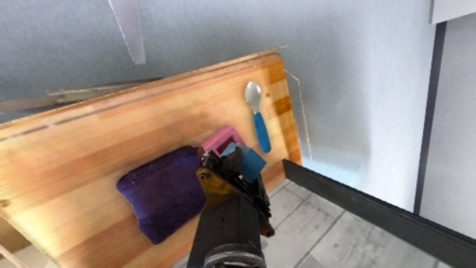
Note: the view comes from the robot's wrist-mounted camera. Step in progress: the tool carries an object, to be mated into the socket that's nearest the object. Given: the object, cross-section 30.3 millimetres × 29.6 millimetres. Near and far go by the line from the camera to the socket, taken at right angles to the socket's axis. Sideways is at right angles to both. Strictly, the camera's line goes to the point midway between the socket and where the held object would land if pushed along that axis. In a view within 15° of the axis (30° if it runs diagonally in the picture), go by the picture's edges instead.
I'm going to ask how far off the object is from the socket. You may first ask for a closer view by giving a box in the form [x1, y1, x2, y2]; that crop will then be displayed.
[190, 110, 290, 210]
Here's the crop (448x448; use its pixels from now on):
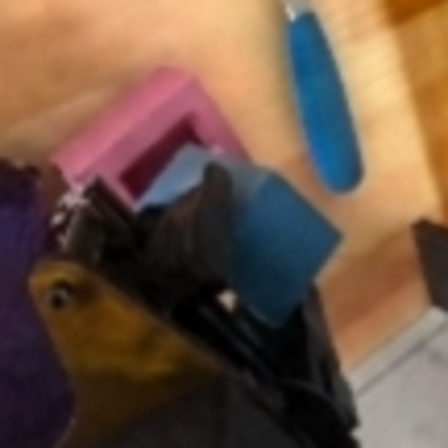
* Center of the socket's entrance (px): (181, 178)
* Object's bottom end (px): (189, 203)
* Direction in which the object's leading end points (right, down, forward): [-0.40, -0.07, 0.91]
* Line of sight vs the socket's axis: 30°
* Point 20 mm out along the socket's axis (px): (210, 193)
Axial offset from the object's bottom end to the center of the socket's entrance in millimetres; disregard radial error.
Unclear at this size: roughly 2 to 26 mm. A closer look would help.
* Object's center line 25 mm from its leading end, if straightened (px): (226, 226)
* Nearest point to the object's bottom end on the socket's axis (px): (187, 181)
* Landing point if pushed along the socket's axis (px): (182, 199)
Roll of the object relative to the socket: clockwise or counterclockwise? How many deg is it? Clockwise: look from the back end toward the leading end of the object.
10° counterclockwise
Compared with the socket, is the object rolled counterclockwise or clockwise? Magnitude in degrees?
10° counterclockwise
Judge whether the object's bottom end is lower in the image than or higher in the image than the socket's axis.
Lower
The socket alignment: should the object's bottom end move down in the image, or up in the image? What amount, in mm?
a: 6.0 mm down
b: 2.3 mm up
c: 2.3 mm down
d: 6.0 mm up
d
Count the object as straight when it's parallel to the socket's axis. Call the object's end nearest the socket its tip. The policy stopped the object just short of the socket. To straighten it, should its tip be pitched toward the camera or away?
Its tip should be pitched toward the camera.
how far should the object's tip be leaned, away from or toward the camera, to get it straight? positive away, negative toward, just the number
-7°
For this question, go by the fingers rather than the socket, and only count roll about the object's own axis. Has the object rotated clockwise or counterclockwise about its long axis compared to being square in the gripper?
Counterclockwise
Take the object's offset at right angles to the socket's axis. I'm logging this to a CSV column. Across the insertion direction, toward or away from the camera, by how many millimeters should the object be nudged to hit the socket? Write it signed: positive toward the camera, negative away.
4.7
